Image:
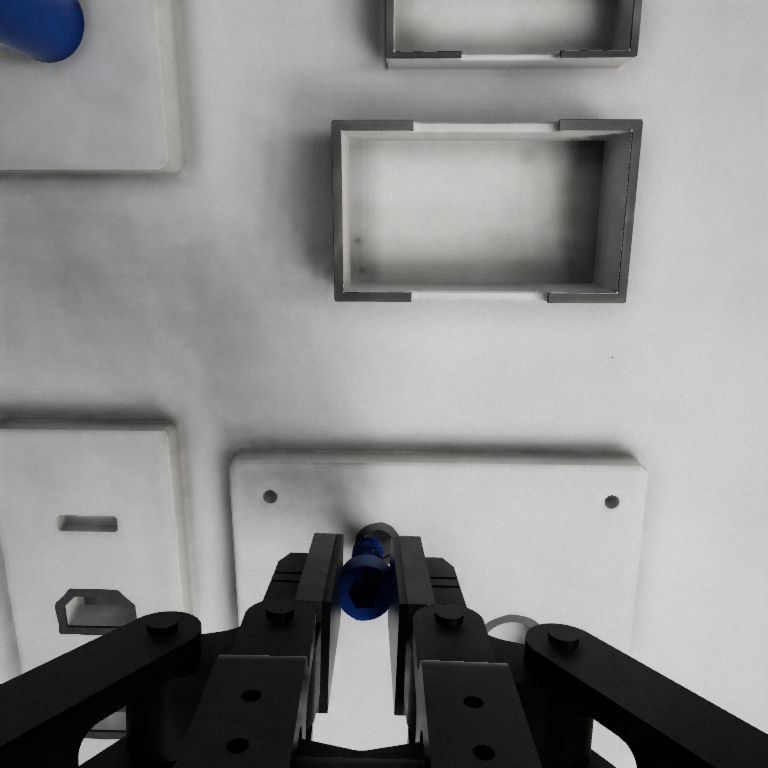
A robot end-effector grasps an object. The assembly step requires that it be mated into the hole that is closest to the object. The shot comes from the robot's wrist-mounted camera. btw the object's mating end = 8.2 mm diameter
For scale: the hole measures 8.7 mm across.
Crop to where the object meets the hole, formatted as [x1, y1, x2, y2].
[300, 510, 430, 640]
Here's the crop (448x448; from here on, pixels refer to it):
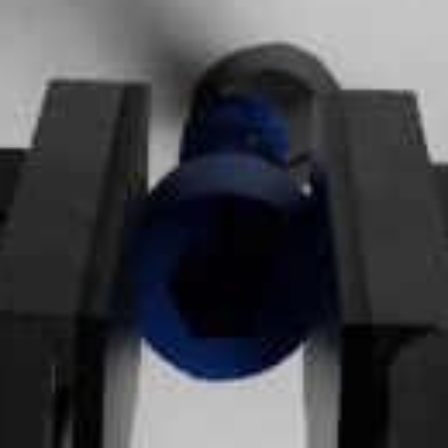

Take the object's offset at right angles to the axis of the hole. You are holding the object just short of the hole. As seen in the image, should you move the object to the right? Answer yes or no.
Yes

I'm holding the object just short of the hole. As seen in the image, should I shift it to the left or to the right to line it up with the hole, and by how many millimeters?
To the right, 2.5 mm

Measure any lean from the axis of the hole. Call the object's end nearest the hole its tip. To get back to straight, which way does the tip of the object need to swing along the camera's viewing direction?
Toward the camera

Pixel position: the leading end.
[234, 142]

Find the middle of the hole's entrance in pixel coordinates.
[269, 119]

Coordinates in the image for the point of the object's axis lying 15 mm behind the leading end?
[229, 214]

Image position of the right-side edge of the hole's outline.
[325, 125]

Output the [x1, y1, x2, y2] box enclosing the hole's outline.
[214, 69, 325, 169]

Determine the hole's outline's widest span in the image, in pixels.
112 px

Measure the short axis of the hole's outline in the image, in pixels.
100 px

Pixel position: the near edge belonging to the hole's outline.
[274, 68]

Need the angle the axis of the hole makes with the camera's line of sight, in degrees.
28°

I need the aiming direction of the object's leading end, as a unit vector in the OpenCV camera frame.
[0.00, -0.09, 1.00]

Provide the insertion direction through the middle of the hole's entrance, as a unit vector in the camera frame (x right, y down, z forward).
[0.03, -0.25, 0.97]

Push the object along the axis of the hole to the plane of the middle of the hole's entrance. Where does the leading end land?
[237, 121]
